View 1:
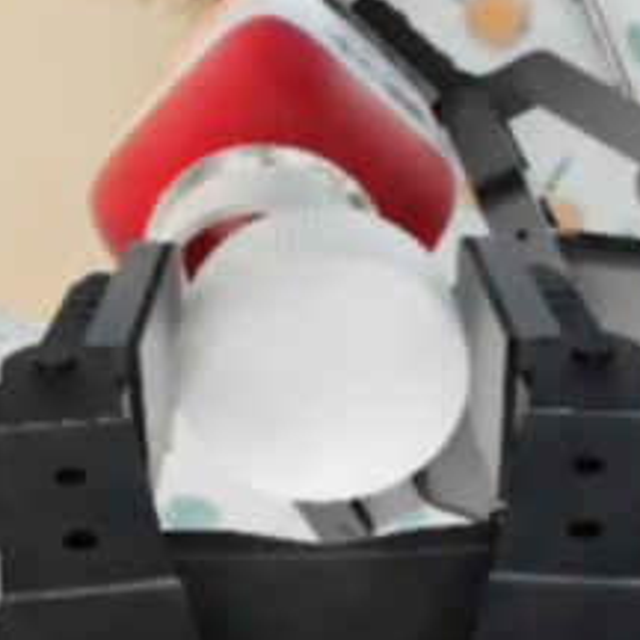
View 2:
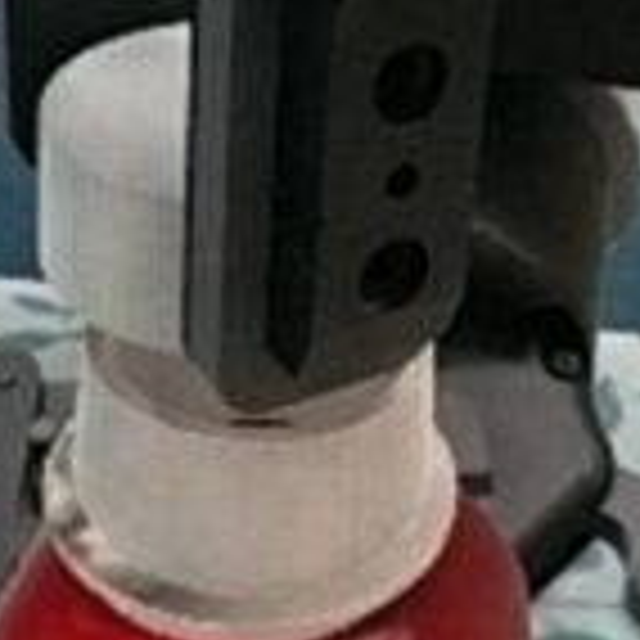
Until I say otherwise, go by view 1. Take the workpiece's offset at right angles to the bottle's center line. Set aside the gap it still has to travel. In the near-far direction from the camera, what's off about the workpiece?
It's too far from the camera.
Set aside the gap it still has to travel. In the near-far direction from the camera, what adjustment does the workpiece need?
Move it nearer the camera.
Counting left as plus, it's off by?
-9 mm
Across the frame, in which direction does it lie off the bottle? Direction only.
right
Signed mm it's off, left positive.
-9 mm
